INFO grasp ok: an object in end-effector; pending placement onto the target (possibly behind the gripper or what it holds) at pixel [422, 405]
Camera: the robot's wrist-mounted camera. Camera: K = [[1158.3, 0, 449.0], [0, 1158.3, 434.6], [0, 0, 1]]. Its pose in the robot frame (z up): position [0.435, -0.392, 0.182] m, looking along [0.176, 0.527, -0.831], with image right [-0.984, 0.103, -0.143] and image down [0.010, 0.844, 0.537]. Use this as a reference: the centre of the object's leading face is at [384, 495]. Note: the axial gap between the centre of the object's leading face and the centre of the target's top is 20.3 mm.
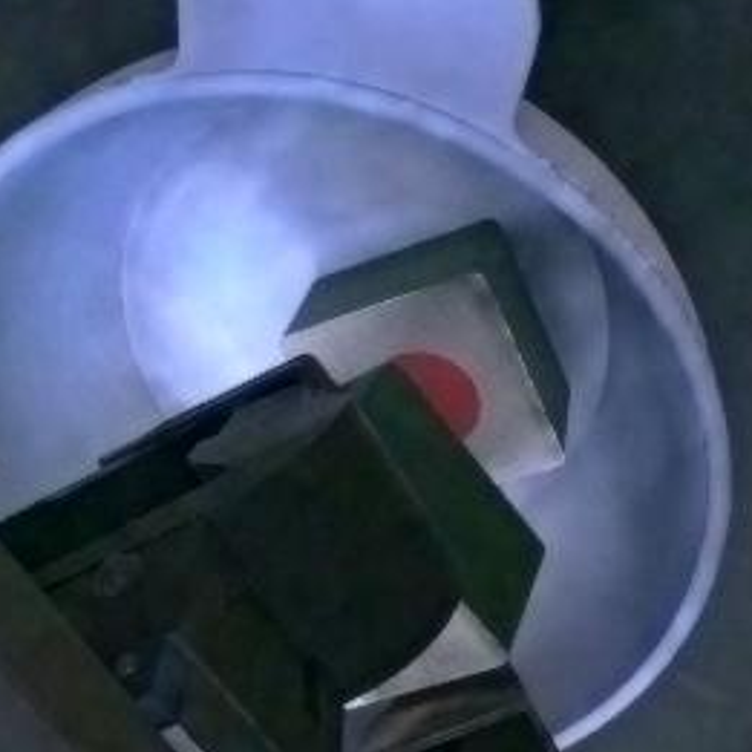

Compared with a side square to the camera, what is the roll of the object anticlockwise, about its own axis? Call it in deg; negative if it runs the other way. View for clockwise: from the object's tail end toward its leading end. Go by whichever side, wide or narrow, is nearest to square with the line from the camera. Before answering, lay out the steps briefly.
Across its leading end, its midline runs from [304, 401] to [458, 583]
Square to the camera, that would run from [271, 435] to [496, 555]
So it's rolled about 30° clockwise
So: -30

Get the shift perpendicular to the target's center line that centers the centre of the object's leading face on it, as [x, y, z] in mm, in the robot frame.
[-2.7, -3.3, 0.0]

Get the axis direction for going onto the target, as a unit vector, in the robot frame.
[0.00, 0.00, -1.00]

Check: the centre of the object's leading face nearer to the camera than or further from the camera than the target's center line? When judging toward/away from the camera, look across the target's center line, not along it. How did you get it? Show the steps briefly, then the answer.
Leading end at [384, 495], target at [422, 405]
Gap along the axis ≈ 20.3 mm
Pushed straight on, it lands at [408, 423]
Its miss has a component of 21.4 px further from the camera
Scale that way ≈ 5.21 px/mm
Offset = 21.4 / 5.21 = 4.1 mm
So: Further

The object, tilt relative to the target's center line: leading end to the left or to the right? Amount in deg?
Right, 7°

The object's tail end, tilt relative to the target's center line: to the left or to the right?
Left

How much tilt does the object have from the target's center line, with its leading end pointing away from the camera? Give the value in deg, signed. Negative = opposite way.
-8

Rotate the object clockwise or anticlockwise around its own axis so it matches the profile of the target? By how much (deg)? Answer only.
Clockwise, 13°

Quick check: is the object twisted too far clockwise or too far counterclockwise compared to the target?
counterclockwise

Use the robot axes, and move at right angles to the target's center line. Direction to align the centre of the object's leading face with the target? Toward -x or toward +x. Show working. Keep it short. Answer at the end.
Move to the right ≈ 1.2 mm, along [-0.93, 0.37, 0.00]
Move further from the camera ≈ -4.1 mm, along [0.37, 0.93, 0.00]
x: 1.2 × -0.93 + -4.1 × 0.37 = -2.6 mm
So: -x

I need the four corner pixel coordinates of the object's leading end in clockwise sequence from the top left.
[223, 442], [396, 354], [553, 551], [374, 612]

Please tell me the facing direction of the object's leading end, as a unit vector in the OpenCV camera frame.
[0.30, -0.60, 0.75]
